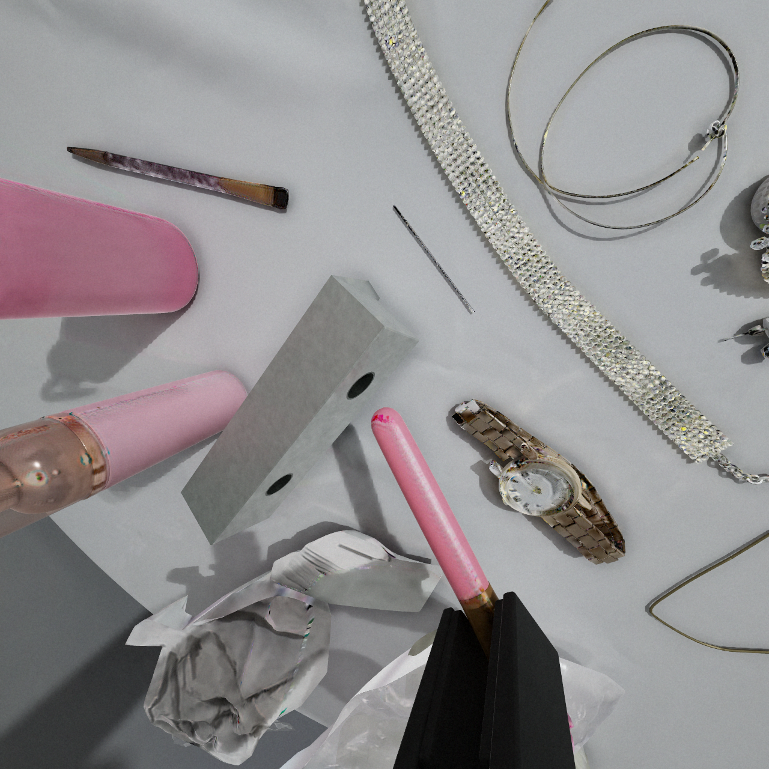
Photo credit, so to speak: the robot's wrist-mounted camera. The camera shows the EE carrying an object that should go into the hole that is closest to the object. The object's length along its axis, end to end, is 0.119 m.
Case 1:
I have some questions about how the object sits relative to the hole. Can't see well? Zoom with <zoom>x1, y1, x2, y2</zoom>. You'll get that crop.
<zoom>300, 330, 480, 510</zoom>
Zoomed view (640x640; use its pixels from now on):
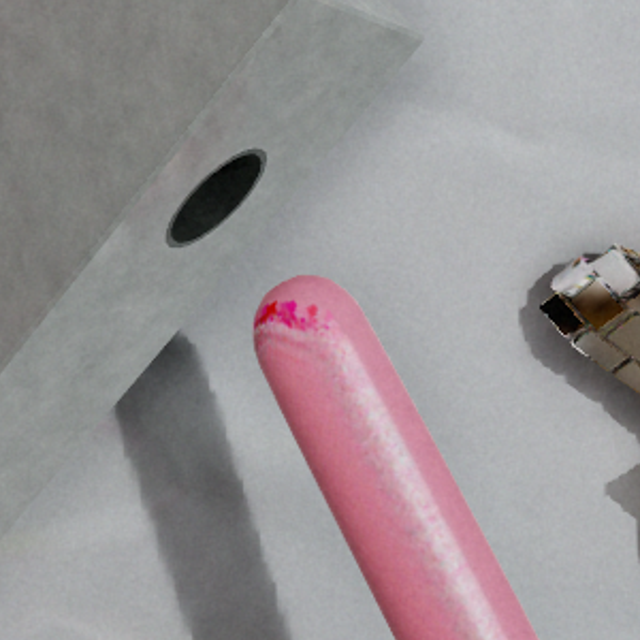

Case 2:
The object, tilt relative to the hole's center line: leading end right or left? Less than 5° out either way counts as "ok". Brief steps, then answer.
Leading end at (281, 282)
30 mm back along its center line: (415, 533)
If it were straight, that would be at (472, 492)
The difference has a component of 71.2 px left
At about 9.78 px/mm, that's 71.2 / 9.78 = 7.3 mm
Its tail end leans asin(7.3 / 30) = 14° that way, so its leading end points right
=> right

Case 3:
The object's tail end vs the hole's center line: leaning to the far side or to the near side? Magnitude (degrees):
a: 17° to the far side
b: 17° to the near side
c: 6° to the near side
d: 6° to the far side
d

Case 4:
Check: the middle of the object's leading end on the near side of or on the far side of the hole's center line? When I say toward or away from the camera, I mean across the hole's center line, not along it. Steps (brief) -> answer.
Leading end at (281, 282), hole at (216, 199)
Gap along the axis ≈ 13.1 mm
Pushed straight in, it lands at (207, 200)
Its miss has a component of 5.6 px to the near side
Scale that way ≈ 3.24 px/mm
Offset = 5.6 / 3.24 = 1.7 mm
=> near side

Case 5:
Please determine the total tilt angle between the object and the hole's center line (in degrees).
15
